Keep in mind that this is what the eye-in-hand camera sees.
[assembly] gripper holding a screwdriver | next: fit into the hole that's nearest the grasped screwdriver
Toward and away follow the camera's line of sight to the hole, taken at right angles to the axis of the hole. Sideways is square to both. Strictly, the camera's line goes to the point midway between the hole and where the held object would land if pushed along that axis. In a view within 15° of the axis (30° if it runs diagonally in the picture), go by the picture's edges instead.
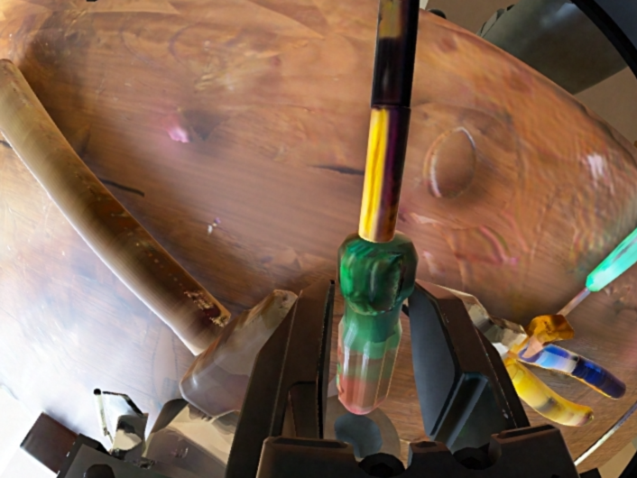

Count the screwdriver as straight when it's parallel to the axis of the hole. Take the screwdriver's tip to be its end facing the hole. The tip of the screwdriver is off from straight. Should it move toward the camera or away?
toward

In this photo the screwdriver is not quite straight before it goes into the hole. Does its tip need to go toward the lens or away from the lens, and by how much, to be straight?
Toward the lens, 18°

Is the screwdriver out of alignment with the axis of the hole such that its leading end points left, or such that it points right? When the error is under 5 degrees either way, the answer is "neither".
right

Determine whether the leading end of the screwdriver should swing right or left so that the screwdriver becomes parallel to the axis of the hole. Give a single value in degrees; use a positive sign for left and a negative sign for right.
18

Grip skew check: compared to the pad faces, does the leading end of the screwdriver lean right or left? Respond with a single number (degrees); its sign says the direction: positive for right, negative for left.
-1

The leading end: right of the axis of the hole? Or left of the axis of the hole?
left

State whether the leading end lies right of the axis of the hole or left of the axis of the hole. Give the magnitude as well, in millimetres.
10.8 mm left

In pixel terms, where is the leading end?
[360, 401]

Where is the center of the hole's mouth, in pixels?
[358, 434]

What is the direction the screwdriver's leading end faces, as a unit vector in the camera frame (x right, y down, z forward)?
[-0.05, 0.88, 0.48]

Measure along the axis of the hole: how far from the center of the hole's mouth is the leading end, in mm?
20.6 mm

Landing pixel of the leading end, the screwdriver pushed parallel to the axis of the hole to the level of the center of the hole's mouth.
[340, 422]

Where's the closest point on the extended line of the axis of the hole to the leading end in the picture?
[380, 413]

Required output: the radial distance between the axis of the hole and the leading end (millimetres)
11.2

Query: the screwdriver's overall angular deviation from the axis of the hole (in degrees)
25
